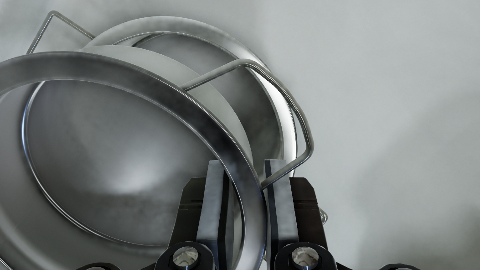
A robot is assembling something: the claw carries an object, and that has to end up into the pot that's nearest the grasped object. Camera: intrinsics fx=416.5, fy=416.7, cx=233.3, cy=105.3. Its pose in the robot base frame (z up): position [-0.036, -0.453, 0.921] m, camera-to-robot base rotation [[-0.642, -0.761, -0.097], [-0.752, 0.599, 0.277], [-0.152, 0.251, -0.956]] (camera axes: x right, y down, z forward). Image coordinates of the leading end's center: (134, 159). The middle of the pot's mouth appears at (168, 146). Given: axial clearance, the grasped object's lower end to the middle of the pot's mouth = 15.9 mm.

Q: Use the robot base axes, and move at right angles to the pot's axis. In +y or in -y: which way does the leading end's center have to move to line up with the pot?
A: -y

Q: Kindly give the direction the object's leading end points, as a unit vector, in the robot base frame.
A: [0.15, -0.11, -0.98]

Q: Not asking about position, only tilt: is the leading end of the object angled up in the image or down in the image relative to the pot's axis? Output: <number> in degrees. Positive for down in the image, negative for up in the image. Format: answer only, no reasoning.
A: -11

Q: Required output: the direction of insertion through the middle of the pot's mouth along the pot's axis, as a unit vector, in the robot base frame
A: [0.00, 0.00, -1.00]

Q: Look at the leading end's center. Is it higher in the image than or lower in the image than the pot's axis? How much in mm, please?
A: 0.5 mm higher

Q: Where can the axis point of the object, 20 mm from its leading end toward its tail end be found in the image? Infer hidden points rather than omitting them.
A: (111, 194)

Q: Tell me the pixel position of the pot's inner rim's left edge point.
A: (64, 140)

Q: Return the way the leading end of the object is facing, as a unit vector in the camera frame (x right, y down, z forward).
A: [0.14, -0.43, 0.89]

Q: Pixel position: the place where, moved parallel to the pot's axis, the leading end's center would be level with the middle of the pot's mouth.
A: (149, 144)

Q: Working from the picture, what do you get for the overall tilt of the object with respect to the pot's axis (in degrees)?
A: 11
